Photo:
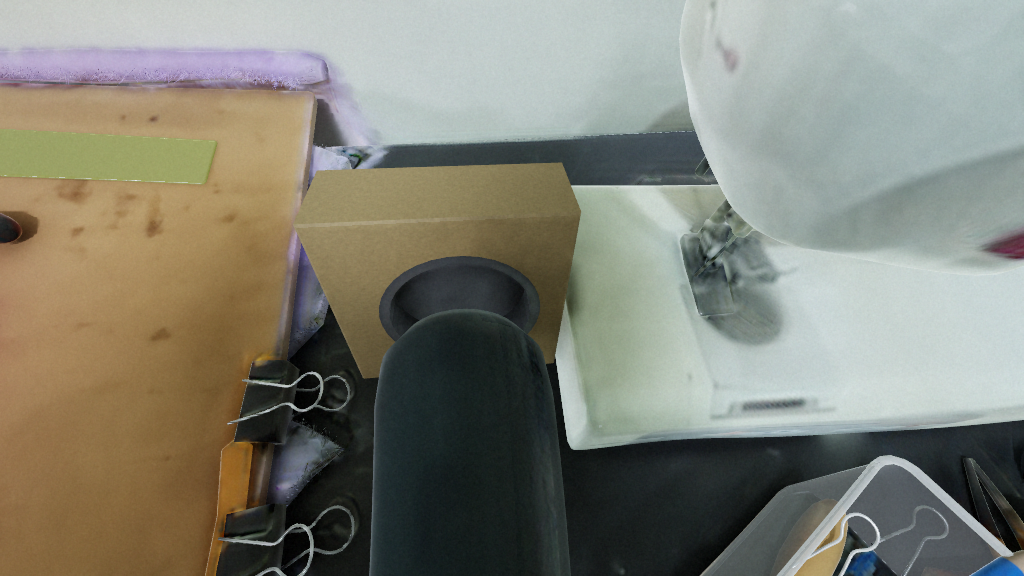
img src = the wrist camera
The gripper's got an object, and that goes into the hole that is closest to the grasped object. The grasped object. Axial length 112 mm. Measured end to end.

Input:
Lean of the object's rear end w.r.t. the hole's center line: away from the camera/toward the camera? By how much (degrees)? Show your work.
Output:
If it were straight, the object would be seen about 54° from end-on
It's seen about 54° from end-on
Its rear end leans 54 - 54 = 0°
Final answer: 0°

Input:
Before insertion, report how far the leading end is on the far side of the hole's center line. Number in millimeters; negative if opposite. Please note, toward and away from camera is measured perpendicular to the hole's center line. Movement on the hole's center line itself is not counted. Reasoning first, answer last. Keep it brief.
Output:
Leading end at (463, 346), hole at (461, 315)
Gap along the axis ≈ 19.0 mm
Pushed straight in, it lands at (462, 304)
Its miss has a component of 11.1 px toward the camera
Scale that way ≈ 1.76 px/mm
Offset = 11.1 / 1.76 = 6.3 mm
Final answer: -6.3

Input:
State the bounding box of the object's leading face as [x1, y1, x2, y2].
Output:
[400, 305, 524, 379]

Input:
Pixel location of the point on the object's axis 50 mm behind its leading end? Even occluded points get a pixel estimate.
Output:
(467, 511)

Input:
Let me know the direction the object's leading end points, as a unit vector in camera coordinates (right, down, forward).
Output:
[-0.10, -0.72, 0.69]

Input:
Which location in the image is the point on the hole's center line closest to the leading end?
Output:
(462, 357)
